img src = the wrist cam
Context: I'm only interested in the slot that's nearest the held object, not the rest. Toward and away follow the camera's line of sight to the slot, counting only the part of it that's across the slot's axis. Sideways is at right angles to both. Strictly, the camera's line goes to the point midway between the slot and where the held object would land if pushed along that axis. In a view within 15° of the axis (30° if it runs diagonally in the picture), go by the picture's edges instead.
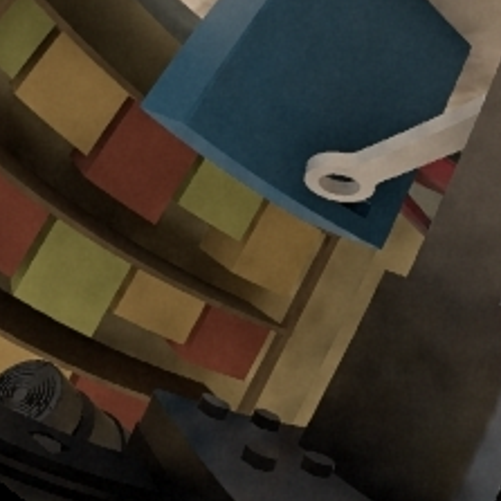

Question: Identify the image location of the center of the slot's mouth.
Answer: (346, 198)

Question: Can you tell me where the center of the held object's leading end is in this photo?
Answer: (317, 186)

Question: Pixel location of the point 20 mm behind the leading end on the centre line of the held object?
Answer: (383, 160)

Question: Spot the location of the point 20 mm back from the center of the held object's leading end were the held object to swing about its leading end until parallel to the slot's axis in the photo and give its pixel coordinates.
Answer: (374, 202)

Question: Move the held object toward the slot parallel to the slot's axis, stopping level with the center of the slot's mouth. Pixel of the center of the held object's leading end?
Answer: (308, 183)

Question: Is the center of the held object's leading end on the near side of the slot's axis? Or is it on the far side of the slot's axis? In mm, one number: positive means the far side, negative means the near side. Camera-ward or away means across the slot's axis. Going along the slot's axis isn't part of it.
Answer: -11.5

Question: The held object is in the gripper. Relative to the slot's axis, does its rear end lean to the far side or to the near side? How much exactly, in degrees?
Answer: Far side, 5 deg

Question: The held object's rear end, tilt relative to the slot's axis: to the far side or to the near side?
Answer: Far side

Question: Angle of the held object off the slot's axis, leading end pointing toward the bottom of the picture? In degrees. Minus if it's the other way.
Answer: 26

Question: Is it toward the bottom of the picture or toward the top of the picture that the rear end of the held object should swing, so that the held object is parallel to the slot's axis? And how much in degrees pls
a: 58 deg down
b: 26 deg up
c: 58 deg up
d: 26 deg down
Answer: d

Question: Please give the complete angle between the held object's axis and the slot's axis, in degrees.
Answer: 27 deg
